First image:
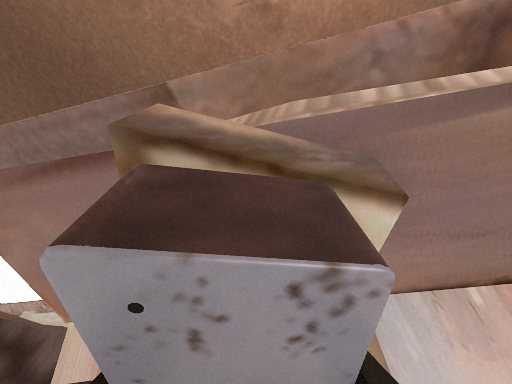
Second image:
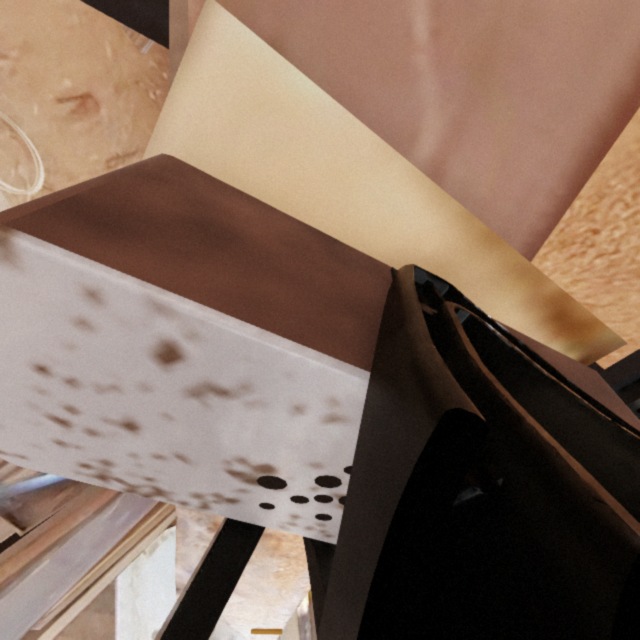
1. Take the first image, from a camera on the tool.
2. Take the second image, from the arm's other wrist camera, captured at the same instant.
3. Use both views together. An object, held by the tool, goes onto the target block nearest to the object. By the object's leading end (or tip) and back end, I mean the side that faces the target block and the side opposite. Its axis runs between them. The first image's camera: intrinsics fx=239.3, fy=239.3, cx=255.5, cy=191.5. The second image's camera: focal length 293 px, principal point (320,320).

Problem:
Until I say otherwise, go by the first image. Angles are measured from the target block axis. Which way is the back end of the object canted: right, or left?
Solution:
It's canted right.

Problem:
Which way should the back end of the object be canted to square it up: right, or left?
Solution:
It should be canted left.

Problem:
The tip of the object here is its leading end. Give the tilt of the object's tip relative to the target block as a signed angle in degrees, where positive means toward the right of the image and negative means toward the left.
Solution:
-7°

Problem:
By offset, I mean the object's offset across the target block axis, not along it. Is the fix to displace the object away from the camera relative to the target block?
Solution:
Yes

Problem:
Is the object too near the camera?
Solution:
Yes

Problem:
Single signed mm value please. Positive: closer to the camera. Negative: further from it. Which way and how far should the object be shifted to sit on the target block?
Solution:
-4.4

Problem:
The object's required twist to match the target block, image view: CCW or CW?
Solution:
CW

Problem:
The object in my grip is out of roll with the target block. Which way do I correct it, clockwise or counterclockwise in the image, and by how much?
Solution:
Clockwise, by 7°.

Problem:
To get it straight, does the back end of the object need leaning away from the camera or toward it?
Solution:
Away from the camera

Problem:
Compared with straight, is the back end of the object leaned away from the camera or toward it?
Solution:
Toward the camera

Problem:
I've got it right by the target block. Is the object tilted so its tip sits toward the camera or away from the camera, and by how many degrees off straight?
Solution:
Tip away from the camera, 4°
